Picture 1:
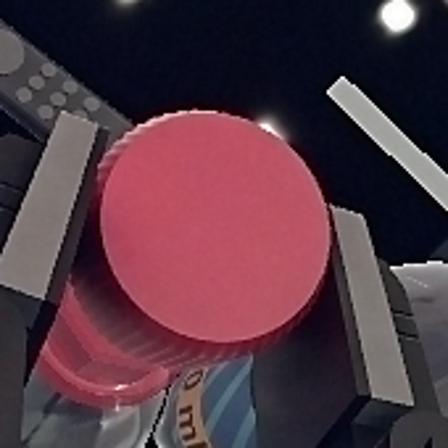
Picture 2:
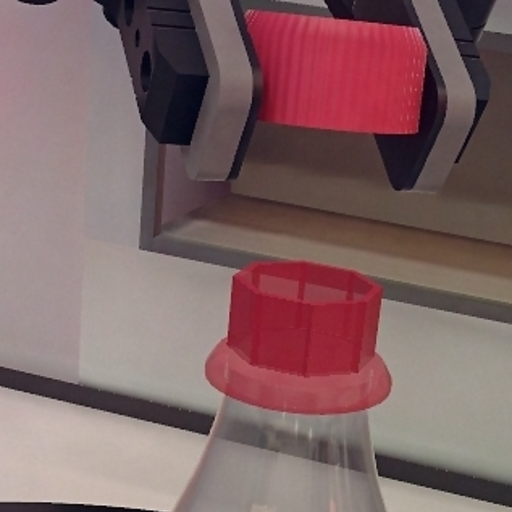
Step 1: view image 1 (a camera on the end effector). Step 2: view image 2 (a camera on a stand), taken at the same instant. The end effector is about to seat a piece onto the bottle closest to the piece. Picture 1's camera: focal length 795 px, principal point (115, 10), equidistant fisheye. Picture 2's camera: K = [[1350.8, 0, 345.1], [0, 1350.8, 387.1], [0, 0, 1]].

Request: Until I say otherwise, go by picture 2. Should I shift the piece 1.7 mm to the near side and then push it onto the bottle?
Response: No. Tilt the piece's tail end 6 deg to the near side, pivoting on its leading end. Then make that move, and guide it straight on.
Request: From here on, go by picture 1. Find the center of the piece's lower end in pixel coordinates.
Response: (181, 255)
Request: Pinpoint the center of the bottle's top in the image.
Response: (133, 297)
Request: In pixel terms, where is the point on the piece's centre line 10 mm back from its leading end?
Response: (204, 236)
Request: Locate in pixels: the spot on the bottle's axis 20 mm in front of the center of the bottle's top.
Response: (172, 259)
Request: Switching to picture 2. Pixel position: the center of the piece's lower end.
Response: (323, 121)
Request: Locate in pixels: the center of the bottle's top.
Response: (308, 281)
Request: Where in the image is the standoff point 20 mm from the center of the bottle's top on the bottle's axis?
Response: (320, 163)
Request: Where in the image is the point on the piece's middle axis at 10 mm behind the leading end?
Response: (329, 58)
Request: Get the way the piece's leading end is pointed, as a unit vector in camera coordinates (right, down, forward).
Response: [-0.10, 0.96, 0.25]
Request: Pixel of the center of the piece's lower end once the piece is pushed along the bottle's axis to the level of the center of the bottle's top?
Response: (307, 278)
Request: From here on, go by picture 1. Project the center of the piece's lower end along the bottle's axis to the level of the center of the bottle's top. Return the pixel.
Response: (128, 305)
